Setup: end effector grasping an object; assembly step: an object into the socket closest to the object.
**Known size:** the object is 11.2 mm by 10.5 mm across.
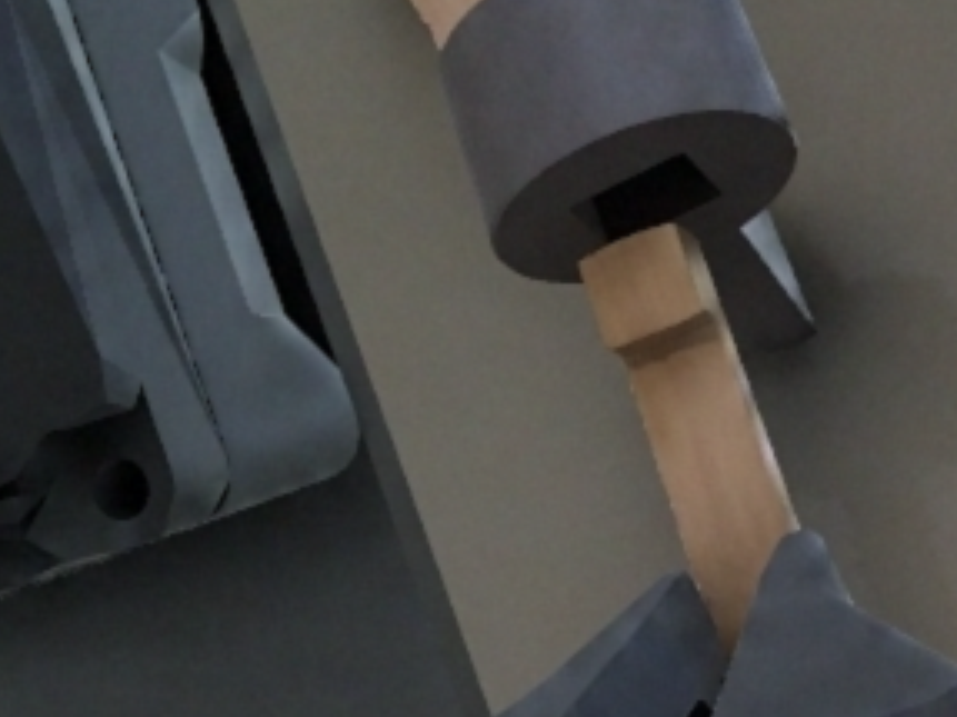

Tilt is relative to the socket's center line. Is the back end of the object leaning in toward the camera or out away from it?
away
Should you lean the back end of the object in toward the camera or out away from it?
toward
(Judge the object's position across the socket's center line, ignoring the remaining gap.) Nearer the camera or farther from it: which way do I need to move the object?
Nearer the camera.
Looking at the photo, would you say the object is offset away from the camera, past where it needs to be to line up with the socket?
Yes
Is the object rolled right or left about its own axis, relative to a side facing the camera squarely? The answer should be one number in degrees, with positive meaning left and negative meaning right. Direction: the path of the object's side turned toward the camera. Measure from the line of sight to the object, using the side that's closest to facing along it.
12.1
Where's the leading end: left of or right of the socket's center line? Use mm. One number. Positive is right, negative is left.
-2.6
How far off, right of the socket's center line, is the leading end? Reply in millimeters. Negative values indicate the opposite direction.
-2.6
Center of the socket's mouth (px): (646, 201)
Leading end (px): (634, 241)
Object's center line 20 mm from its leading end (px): (694, 413)
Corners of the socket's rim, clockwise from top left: (566, 208), (683, 151), (723, 195), (611, 248)
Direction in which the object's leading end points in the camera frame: [-0.28, -0.89, 0.36]
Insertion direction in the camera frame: [-0.27, -0.84, 0.48]
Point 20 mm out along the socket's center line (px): (707, 366)
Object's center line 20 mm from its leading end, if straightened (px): (694, 406)
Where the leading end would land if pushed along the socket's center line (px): (628, 225)
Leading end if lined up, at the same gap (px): (652, 217)
